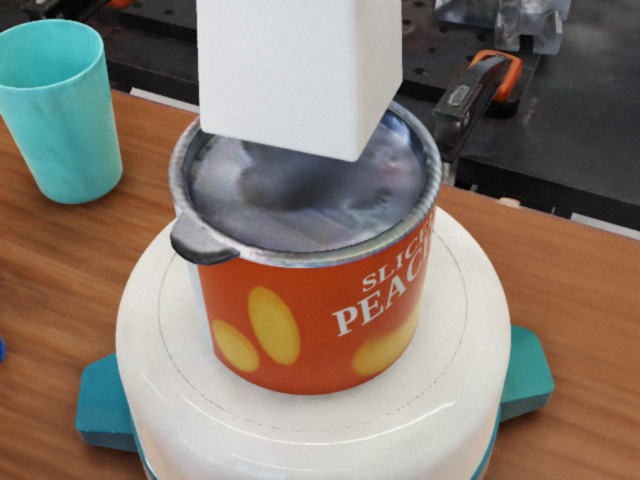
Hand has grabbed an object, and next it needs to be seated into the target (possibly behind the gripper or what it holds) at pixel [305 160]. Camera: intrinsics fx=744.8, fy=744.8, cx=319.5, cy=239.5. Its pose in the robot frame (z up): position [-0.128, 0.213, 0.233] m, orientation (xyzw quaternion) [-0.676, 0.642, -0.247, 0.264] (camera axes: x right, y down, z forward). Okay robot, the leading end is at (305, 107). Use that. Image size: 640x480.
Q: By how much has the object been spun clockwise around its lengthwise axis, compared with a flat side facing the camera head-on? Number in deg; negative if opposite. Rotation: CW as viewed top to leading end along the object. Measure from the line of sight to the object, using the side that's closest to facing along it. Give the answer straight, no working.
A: +22
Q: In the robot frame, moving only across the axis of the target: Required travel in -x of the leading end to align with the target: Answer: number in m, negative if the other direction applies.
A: +0.0003
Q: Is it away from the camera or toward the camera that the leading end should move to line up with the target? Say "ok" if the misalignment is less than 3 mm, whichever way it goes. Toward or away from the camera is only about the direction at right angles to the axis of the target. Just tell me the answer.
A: ok
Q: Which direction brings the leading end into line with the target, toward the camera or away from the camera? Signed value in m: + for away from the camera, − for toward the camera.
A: -0.0003
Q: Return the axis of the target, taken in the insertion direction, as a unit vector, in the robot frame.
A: [0.00, 0.00, -1.00]
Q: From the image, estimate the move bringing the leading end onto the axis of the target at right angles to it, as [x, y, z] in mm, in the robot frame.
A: [-0.3, 0.4, 0.0]
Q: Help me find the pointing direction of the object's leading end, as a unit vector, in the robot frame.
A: [-0.12, -0.01, -0.99]
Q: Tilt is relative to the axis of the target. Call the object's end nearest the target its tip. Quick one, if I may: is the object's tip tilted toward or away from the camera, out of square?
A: Toward
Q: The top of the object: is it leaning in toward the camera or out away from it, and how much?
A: Out away from the camera, 7 degrees
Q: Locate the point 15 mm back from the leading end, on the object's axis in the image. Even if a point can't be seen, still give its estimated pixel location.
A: (304, 45)
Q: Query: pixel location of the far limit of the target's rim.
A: (303, 86)
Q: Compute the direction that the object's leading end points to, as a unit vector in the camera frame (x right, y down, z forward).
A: [0.01, 0.76, 0.65]
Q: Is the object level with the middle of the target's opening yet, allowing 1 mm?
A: no
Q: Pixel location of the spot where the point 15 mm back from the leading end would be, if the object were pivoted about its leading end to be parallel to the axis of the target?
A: (304, 49)
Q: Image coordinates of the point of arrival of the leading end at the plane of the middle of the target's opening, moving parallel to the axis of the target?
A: (307, 159)
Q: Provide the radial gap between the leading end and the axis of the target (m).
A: 0.0005
